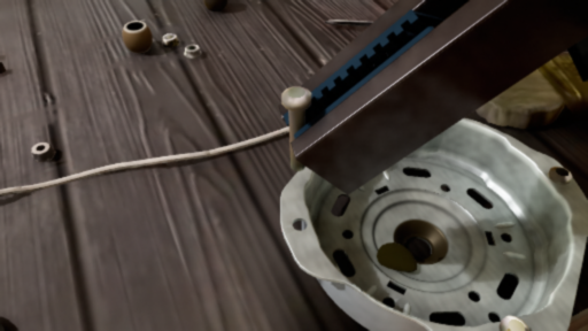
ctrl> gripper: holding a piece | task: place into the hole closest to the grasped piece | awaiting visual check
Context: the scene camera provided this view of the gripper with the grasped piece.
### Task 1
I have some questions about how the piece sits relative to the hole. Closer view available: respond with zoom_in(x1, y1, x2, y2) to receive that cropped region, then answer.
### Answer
zoom_in(180, 40, 390, 250)
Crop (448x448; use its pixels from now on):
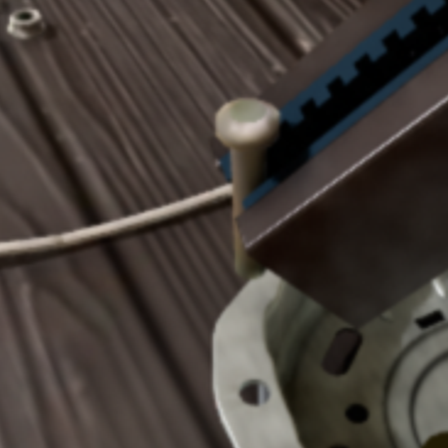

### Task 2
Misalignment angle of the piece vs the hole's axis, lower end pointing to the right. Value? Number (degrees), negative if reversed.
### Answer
+3.2

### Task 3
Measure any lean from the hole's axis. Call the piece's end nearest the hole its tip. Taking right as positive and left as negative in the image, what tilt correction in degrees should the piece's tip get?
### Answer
-3.2°

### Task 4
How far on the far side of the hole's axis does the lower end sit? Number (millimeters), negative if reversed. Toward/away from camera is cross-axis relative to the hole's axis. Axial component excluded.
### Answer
+2.8

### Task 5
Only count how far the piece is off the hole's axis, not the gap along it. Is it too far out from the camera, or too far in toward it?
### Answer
Too far out from the camera, 2.8 mm.

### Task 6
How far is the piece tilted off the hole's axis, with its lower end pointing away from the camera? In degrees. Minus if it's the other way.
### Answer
+1.1
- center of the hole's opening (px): [254, 392]
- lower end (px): [251, 271]
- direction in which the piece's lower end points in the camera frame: [0.02, 0.68, 0.73]
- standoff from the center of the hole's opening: 22.2 mm
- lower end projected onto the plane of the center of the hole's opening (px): [245, 376]
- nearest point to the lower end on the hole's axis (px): [262, 287]
